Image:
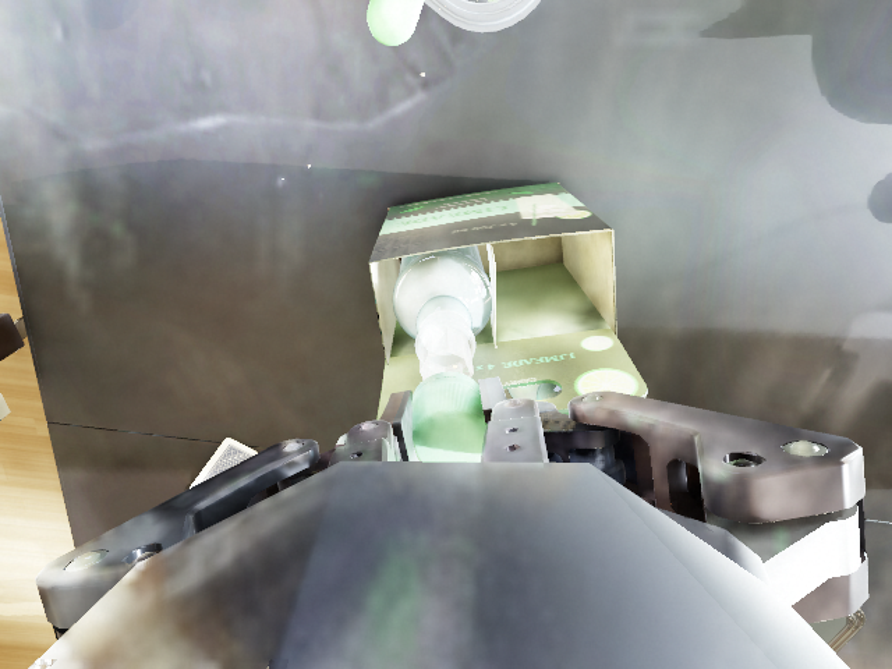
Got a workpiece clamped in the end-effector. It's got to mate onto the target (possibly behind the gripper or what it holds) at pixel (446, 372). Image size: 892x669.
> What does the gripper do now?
It's lined up and straight, so slide it straight on.
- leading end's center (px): [447, 401]
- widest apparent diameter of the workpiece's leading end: 71 px
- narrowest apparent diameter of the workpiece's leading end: 59 px
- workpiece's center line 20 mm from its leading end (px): [451, 438]
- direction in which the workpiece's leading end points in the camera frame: [-0.05, -0.46, 0.89]
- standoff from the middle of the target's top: 19.1 mm
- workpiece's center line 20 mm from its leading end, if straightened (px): [449, 438]
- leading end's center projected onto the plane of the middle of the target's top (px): [446, 372]
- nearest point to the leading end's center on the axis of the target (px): [448, 401]
